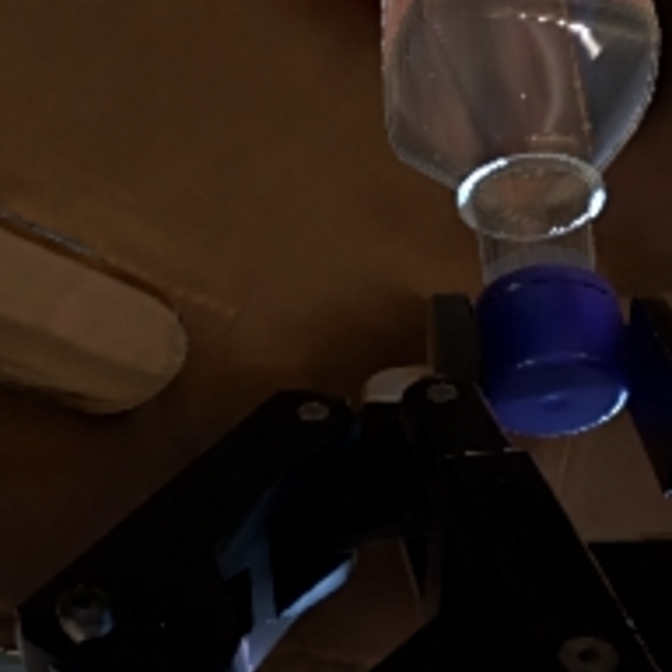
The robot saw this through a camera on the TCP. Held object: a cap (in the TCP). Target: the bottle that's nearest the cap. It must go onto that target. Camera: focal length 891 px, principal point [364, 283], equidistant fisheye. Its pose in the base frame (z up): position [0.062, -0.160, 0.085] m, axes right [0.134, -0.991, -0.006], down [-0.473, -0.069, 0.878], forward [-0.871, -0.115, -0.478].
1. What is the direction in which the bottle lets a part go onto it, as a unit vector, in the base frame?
[0.00, 0.00, -1.00]
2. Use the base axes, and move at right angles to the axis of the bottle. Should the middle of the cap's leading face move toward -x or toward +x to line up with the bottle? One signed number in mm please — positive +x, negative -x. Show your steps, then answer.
Move to the right ≈ -0.4 mm, along [0.35, -0.94, 0.00]
Move away from the viewer ≈ 0.4 mm, along [-0.94, -0.35, 0.00]
x: -0.4 × 0.35 + 0.4 × -0.94 = -0.5 mm
Answer: -0.5
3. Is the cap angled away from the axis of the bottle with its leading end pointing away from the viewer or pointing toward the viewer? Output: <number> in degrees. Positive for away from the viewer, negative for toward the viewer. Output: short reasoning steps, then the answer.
If it were straight, the cap would be seen about 64° from end-on
It's seen about 53° from end-on
Its tail end leans 64 - 53 = 11° toward the viewer, so its leading end points away from the viewer
Answer: +11
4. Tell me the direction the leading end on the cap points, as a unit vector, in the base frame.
[-0.18, -0.06, -0.98]
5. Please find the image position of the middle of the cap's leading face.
[544, 309]
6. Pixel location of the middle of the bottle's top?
[539, 274]
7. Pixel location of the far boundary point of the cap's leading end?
[548, 352]
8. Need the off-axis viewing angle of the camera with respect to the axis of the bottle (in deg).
61 deg
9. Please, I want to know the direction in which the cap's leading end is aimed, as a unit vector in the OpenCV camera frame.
[0.04, -0.77, 0.64]
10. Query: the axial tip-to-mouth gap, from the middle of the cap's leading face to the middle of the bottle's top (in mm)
8.2 mm
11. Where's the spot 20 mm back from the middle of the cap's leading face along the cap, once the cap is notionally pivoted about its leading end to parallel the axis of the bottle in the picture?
[553, 402]
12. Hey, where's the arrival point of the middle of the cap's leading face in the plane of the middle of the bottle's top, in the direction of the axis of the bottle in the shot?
[541, 273]
